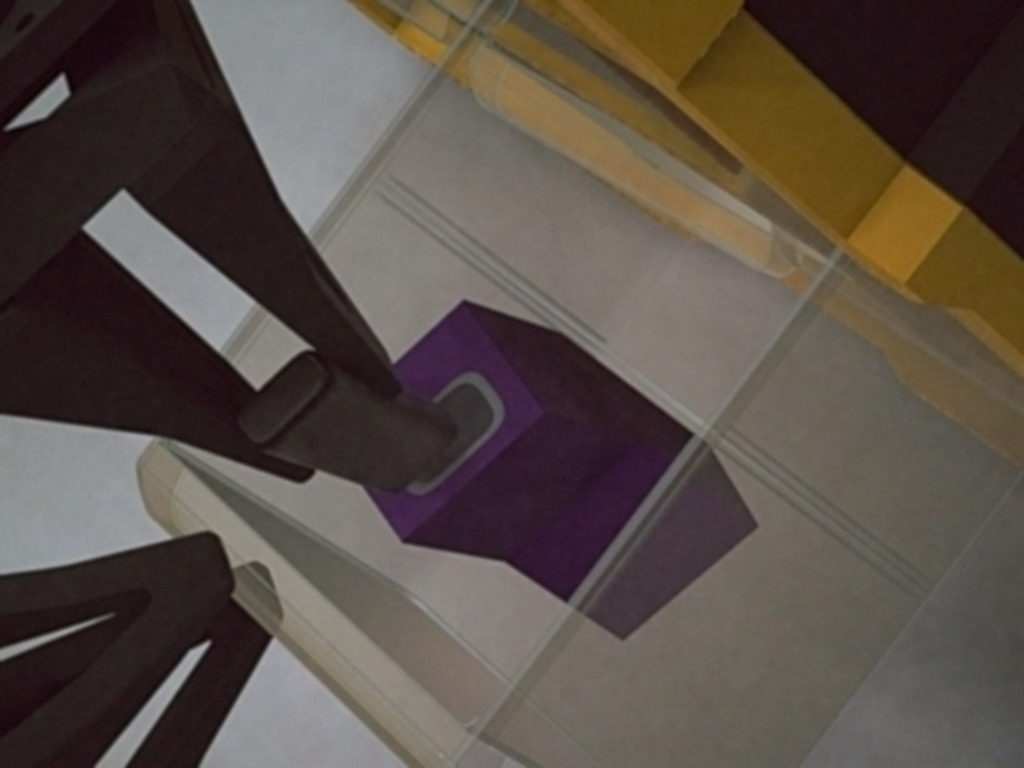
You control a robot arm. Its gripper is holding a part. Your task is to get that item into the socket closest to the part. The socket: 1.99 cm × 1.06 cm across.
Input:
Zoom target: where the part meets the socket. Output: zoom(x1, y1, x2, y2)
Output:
zoom(170, 230, 560, 620)
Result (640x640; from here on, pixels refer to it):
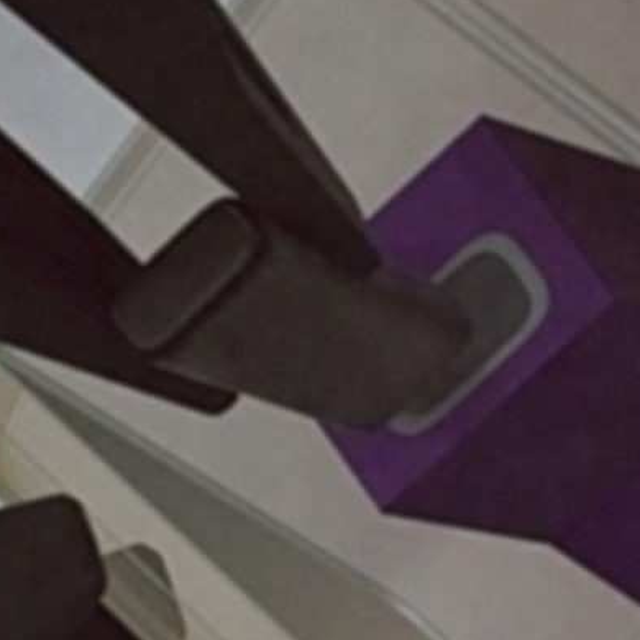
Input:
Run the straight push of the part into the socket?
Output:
Not yet. Tilt the part's tail end 3° down in the image and 4° farther from the camera, pivoting on its leading end. Twist it 2° clockwise, as seen from its tail end. Move the part 4.1 mm up in the image and 1.7 mm closer to the camera. Then push it straight in.
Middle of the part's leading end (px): (404, 361)
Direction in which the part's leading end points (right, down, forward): [0.34, 0.16, 0.93]
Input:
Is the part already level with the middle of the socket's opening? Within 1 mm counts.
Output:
No
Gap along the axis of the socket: 5.8 mm
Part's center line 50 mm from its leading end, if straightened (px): (179, 307)
